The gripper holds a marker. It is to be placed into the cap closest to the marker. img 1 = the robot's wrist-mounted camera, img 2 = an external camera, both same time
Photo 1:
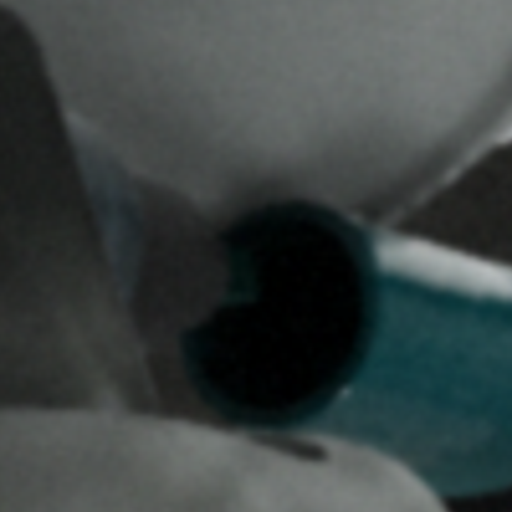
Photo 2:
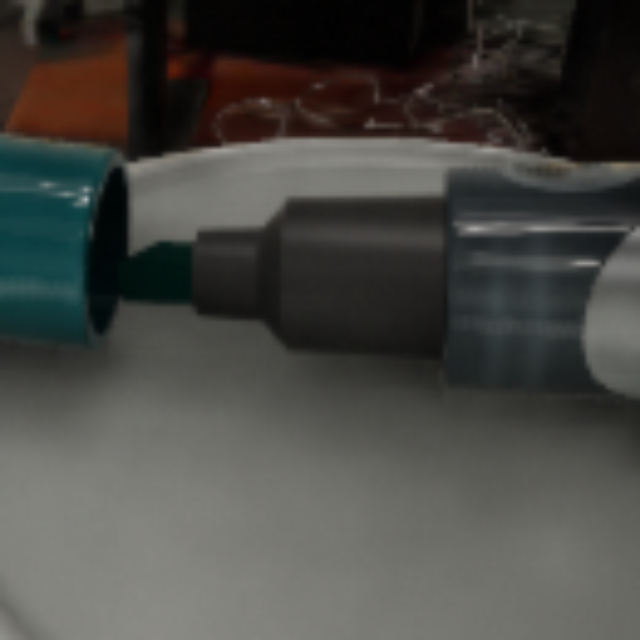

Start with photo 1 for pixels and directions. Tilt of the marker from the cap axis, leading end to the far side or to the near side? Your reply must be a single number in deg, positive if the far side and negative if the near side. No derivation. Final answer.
5
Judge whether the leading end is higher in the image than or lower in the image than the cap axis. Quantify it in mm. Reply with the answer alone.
1 mm higher
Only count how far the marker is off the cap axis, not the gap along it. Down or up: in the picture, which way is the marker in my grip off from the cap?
up
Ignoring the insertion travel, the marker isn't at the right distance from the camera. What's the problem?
It's too far from the camera.
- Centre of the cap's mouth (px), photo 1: (274,313)
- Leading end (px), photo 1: (237,280)
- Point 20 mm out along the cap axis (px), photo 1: (101,253)
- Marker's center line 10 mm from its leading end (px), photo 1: (162,266)
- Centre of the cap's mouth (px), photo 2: (109,250)
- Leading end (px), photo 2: (124,275)
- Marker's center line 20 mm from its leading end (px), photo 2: (382,281)
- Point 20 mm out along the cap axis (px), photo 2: (373,280)
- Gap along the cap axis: 1 mm
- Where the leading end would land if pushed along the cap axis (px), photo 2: (114,273)
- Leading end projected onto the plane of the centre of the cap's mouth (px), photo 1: (243,282)
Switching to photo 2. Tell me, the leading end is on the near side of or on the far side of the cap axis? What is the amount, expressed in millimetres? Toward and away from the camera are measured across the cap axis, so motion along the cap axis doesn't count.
3 mm to the far side
